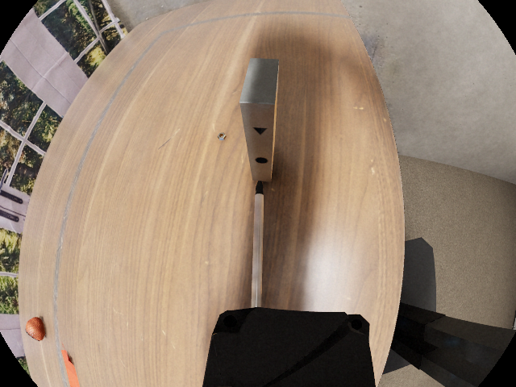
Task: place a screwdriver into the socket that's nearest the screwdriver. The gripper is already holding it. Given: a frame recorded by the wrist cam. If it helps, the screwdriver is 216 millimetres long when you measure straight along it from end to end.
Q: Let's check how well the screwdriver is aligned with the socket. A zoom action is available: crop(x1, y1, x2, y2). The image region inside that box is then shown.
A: crop(200, 140, 300, 240)
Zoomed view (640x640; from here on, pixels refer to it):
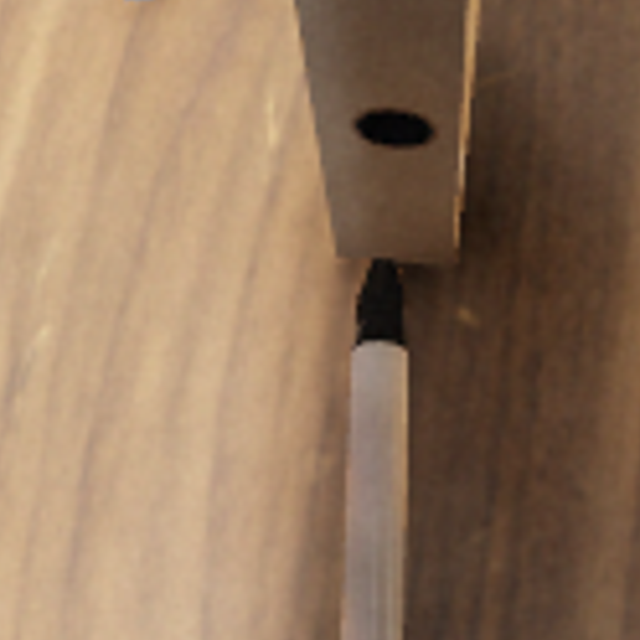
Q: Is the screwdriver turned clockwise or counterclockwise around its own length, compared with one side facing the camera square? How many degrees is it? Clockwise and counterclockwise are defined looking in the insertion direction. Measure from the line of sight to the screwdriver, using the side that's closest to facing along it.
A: Can't tell exactly from this view: probably between 25° clockwise and 19° counterclockwise. I'd look again from closer, or from another side.
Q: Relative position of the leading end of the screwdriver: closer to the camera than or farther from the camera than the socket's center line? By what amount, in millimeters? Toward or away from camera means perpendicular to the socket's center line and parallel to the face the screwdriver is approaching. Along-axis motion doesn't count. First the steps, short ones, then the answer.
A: Leading end at (382, 262), socket at (394, 129)
Gap along the axis ≈ 19.8 mm
Pushed straight in, it lands at (401, 105)
Its miss has a component of 24.6 px closer to the camera
Scale that way ≈ 3.97 px/mm
Offset = 24.6 / 3.97 = 6.2 mm
Answer: closer, 6.2 mm
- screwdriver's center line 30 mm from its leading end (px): (374, 525)
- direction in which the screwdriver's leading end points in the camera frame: [0.03, -0.91, 0.41]
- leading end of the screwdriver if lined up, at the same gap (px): (376, 281)
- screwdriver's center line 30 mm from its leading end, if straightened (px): (350, 531)
